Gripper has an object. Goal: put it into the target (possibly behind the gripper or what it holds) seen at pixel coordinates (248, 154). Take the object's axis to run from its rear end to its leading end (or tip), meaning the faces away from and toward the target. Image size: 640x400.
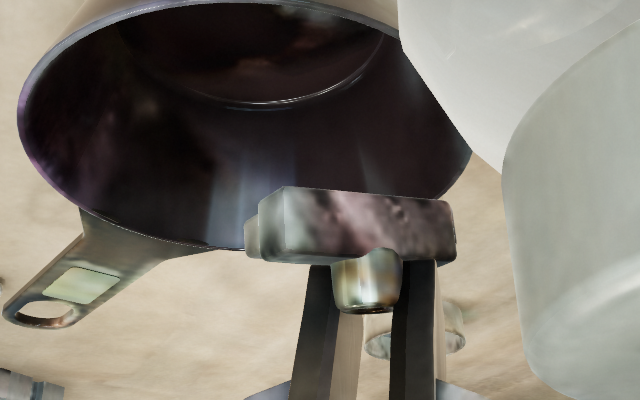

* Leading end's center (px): (342, 209)
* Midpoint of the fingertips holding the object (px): (379, 291)
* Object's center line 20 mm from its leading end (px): (351, 313)
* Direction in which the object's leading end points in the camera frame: [-0.08, -0.96, 0.27]
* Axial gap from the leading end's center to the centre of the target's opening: 13.1 mm
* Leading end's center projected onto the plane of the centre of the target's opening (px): (340, 152)
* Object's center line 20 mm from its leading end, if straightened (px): (346, 307)
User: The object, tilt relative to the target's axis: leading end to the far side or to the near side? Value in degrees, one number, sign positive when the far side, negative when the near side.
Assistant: -14
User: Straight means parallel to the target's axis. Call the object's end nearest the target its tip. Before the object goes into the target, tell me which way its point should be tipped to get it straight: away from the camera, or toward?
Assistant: Away
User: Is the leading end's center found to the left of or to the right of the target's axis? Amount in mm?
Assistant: Right, 18.7 mm
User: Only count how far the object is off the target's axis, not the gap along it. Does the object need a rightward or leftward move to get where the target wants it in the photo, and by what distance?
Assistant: Leftward, 18.7 mm
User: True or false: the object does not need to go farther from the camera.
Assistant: False
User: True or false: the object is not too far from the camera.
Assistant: True
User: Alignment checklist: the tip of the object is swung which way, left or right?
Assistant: left
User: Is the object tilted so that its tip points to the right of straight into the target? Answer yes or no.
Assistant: no
